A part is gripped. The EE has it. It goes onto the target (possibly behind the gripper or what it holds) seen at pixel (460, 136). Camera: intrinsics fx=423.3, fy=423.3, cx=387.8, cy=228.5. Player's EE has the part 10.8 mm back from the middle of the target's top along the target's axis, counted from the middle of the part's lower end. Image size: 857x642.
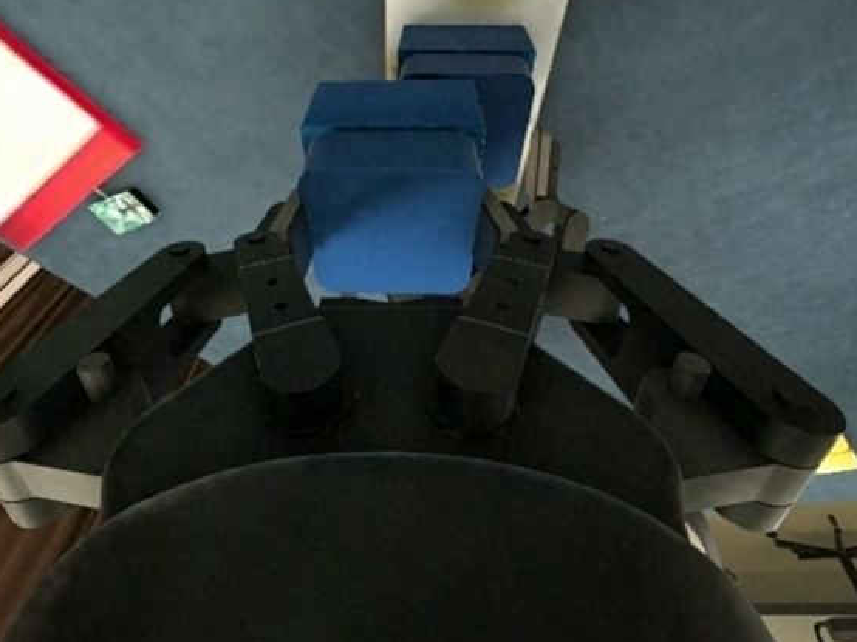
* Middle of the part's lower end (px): (395, 149)
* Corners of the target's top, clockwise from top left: (396, 72), (540, 74), (515, 190), (397, 186)
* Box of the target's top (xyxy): [396, 72, 540, 190]
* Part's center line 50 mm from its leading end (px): (392, 222)
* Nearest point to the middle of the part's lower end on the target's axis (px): (461, 148)
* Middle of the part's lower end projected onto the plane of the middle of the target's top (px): (397, 137)

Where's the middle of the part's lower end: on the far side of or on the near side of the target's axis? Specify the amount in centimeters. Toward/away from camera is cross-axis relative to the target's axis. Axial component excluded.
Far side, 0.20 cm

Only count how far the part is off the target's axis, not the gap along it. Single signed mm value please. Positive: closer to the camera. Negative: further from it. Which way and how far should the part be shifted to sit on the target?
2.0

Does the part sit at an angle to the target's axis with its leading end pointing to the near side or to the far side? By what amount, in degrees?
Near side, 1 degree

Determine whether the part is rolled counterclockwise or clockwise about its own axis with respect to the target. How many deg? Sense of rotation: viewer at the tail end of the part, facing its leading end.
0 degrees

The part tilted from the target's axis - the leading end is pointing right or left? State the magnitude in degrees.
Left, 4 degrees

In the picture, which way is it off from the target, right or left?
left

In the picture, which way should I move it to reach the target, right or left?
right

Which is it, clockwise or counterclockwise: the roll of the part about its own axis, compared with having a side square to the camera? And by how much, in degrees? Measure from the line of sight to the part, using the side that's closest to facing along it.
Counterclockwise, 3 degrees
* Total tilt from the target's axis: 4 degrees
